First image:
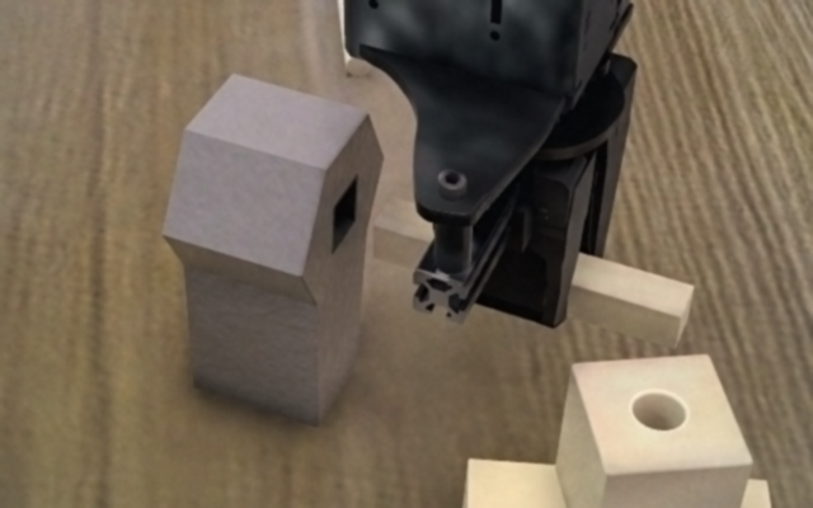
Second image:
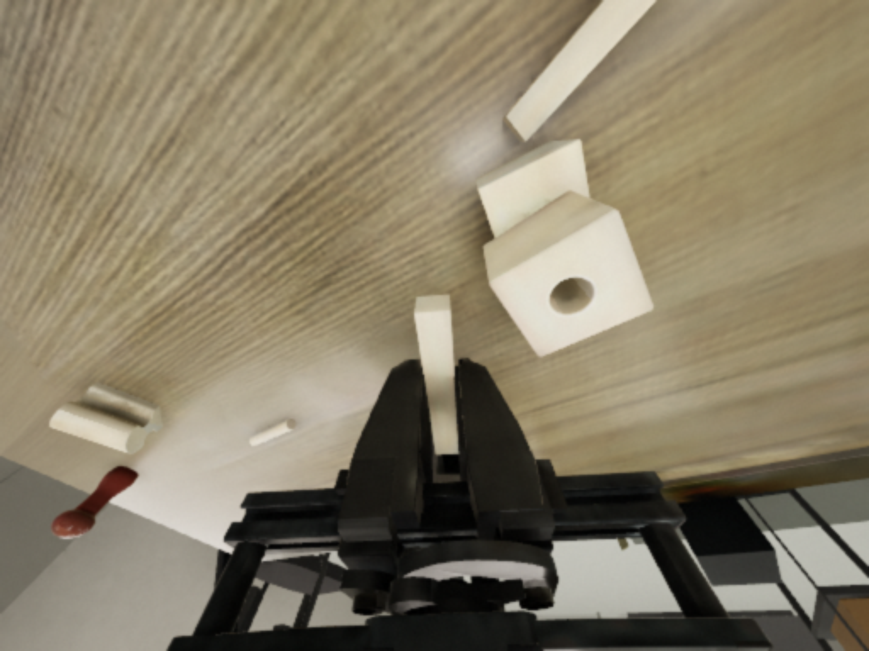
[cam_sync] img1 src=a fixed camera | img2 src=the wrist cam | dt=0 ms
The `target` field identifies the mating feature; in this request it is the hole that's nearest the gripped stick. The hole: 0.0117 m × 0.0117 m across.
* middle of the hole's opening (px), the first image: (344, 214)
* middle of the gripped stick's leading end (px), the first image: (381, 227)
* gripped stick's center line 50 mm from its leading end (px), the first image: (598, 292)
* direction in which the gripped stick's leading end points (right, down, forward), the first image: [-0.92, -0.28, 0.27]
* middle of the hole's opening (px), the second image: (453, 459)
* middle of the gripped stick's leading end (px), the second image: (447, 443)
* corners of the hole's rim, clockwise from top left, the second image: (440, 446), (466, 447), (466, 473), (438, 472)
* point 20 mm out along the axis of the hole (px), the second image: (449, 430)
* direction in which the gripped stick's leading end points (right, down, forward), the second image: [0.09, 0.83, 0.55]
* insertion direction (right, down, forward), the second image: [0.11, 0.83, 0.54]
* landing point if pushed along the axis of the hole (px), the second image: (448, 454)
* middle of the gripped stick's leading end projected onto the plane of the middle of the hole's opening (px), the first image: (348, 217)
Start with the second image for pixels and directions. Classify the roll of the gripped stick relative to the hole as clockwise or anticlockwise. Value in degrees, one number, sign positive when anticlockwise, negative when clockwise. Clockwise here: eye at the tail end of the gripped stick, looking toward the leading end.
4
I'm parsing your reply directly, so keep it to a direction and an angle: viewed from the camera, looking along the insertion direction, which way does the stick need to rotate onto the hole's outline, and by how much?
clockwise 4°
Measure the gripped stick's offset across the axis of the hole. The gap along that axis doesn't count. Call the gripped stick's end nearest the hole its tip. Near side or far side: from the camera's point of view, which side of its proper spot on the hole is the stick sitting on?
Far side
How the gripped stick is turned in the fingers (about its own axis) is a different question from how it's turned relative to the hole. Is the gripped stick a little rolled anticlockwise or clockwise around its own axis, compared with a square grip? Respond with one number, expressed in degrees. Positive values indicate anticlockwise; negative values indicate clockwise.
-1
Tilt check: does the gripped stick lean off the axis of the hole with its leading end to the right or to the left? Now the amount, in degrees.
left, 1 degree
